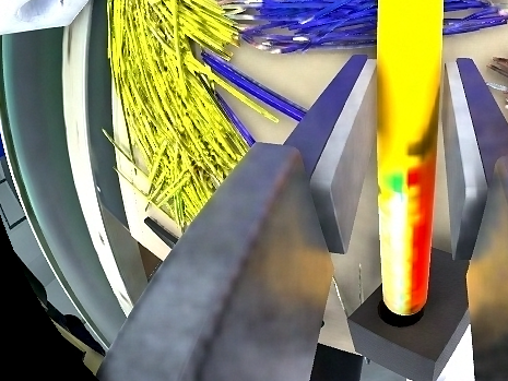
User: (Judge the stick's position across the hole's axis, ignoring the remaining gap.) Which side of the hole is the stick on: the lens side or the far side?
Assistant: the far side
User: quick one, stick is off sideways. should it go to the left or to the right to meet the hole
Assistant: to the left
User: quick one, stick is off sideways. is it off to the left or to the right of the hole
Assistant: to the right
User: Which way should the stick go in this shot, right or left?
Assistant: It should go left.
